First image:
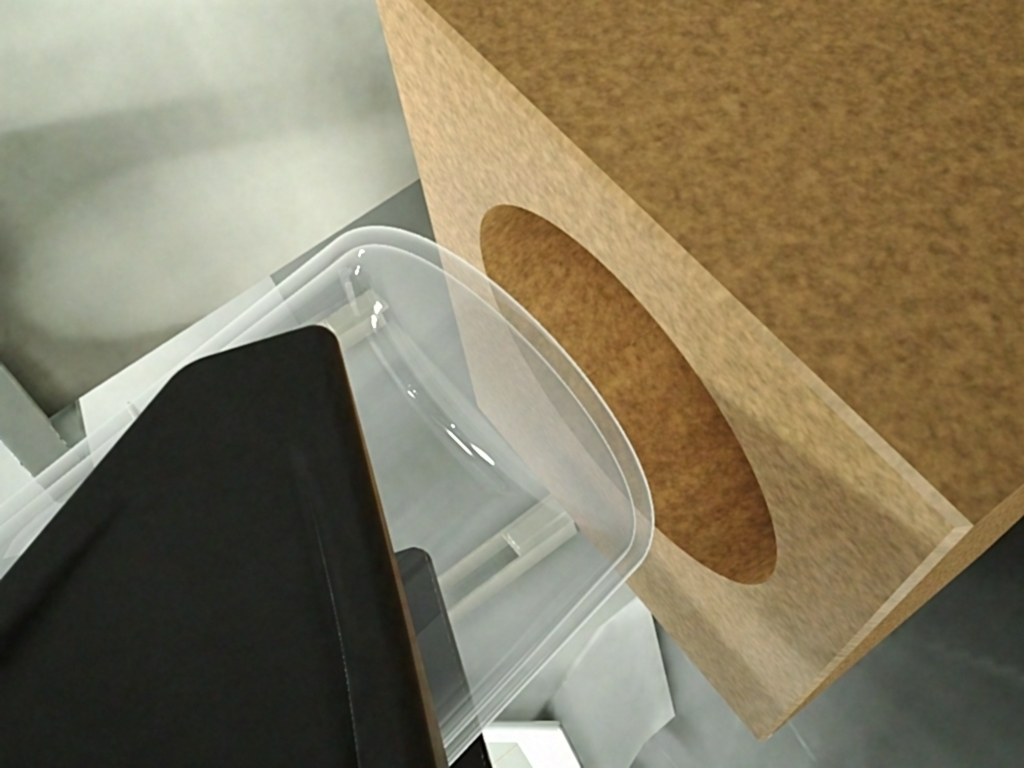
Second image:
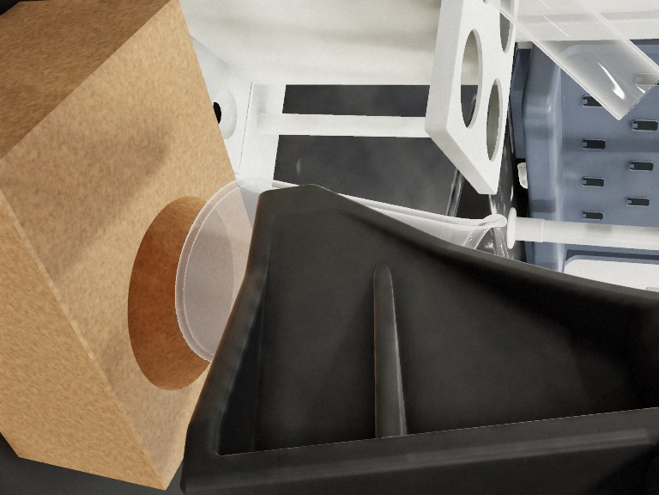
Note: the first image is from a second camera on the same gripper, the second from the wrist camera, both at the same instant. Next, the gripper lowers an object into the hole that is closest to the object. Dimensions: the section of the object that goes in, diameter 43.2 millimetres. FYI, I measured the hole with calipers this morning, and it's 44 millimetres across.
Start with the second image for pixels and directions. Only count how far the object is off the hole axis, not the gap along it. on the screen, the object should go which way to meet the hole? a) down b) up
a
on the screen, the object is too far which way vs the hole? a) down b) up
b
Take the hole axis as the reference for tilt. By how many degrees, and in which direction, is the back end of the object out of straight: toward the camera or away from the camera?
4°, toward the camera
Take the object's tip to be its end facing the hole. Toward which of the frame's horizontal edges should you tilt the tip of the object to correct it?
Toward the bottom edge
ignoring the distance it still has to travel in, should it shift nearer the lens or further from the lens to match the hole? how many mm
nearer the lens, 5.0 mm
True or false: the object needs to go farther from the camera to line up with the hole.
False
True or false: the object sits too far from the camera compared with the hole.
True
